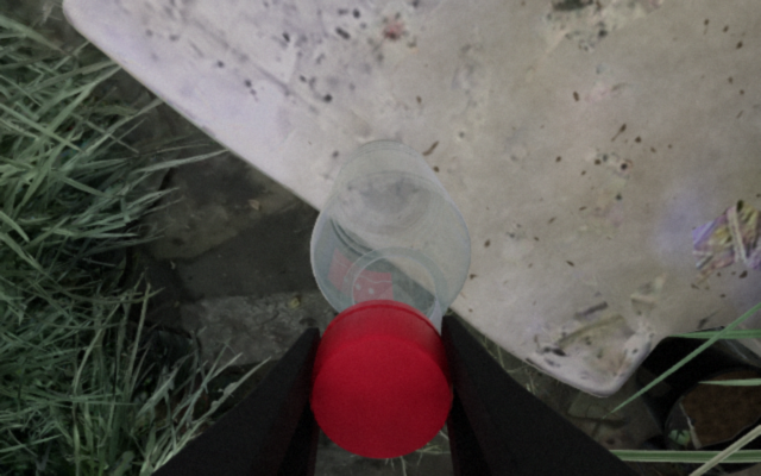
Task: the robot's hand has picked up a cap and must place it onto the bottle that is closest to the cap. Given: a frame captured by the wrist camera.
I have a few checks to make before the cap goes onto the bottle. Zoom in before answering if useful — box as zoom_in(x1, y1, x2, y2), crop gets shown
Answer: zoom_in(300, 250, 500, 450)
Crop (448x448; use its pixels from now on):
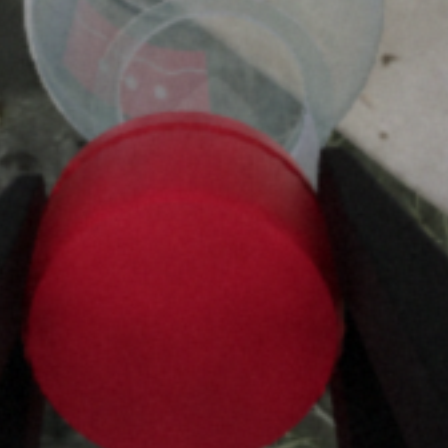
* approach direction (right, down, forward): [-0.01, -0.31, 0.95]
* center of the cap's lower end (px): (183, 240)
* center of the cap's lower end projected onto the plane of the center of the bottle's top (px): (182, 193)

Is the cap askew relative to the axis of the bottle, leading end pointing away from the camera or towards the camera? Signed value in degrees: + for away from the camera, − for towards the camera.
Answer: 2

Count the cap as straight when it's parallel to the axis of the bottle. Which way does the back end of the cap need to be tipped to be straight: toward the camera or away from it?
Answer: The back end needs to be tipped away from the camera.
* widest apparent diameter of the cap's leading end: 284 px
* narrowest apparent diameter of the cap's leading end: 251 px

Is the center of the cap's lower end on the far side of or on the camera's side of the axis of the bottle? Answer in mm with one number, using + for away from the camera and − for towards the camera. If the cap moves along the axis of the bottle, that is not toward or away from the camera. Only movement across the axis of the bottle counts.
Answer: 3.5

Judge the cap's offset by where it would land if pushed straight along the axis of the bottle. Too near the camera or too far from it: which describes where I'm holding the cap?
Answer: Too far from it.
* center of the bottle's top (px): (218, 166)

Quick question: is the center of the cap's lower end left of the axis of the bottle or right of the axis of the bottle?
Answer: left
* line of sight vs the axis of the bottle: 29 deg
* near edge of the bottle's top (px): (213, 70)
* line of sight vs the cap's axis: 31 deg

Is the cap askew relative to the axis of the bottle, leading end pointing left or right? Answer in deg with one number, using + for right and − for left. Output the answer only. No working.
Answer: 1

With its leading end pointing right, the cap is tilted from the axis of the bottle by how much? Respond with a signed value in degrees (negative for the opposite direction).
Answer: 1
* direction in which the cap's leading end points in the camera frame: [0.01, -0.28, 0.96]
